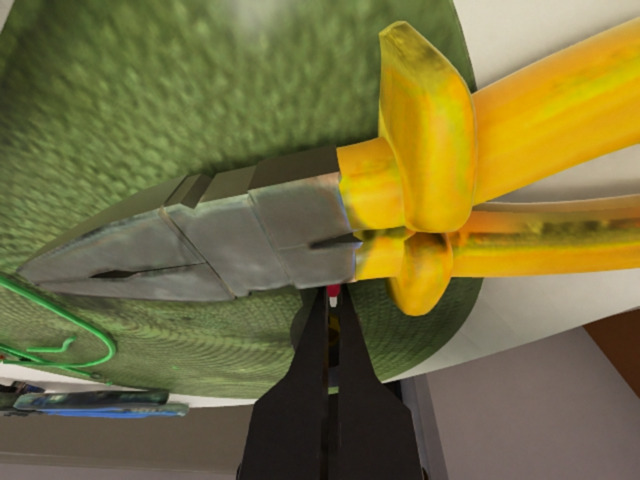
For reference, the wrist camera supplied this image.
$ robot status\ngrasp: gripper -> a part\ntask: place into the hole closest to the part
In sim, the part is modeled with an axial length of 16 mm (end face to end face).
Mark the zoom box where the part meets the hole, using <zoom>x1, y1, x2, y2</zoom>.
<zoom>280, 260, 400, 380</zoom>
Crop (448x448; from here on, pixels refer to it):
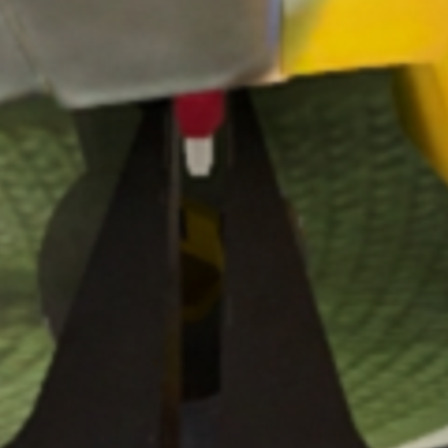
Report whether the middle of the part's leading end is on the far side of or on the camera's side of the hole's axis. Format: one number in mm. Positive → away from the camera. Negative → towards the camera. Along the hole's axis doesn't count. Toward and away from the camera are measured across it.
6.8
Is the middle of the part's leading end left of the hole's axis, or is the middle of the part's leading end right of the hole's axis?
Right
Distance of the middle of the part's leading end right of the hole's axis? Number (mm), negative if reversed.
3.5
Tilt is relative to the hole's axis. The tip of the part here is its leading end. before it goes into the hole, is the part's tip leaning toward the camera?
no
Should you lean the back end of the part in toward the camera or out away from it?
away
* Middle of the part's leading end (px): [198, 167]
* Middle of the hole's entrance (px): [171, 255]
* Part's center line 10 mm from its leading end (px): [196, 114]
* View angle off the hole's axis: 24.8°
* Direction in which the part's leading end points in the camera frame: [0.06, 0.66, 0.75]
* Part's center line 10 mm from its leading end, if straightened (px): [192, 106]
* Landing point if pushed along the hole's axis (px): [199, 180]
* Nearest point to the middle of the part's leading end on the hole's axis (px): [169, 242]
